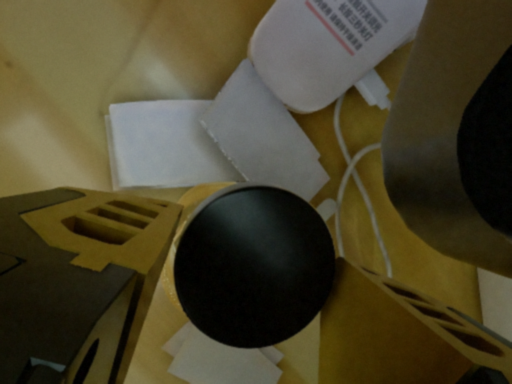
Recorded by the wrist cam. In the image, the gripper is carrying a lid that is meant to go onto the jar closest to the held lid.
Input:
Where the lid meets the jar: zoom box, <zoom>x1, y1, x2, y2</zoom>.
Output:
<zoom>100, 94, 390, 384</zoom>
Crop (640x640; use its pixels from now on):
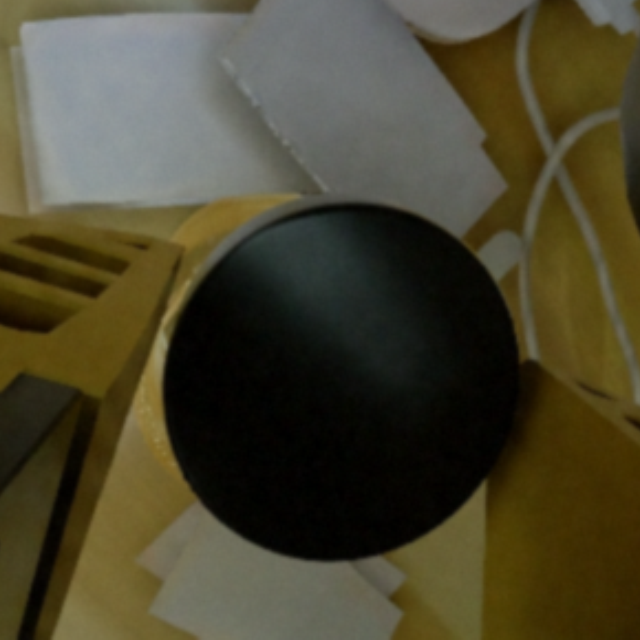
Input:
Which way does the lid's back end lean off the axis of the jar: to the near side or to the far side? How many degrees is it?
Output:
3° to the near side
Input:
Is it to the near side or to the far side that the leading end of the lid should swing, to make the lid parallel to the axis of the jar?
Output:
Near side
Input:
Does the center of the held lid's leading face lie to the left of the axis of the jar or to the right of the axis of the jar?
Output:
Right
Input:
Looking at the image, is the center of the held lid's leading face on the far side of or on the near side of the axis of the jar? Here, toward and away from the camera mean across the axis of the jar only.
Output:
Near side
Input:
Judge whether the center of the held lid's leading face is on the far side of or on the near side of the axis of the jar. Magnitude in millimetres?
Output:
5.7 mm to the near side
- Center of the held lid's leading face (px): (334, 357)
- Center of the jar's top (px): (275, 387)
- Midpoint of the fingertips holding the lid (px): (349, 329)
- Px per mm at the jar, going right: 6.3
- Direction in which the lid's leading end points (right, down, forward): [-0.15, -0.12, 0.98]
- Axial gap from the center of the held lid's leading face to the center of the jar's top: 7.6 mm
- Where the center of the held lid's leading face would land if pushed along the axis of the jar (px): (328, 340)
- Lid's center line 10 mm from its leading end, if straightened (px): (343, 383)
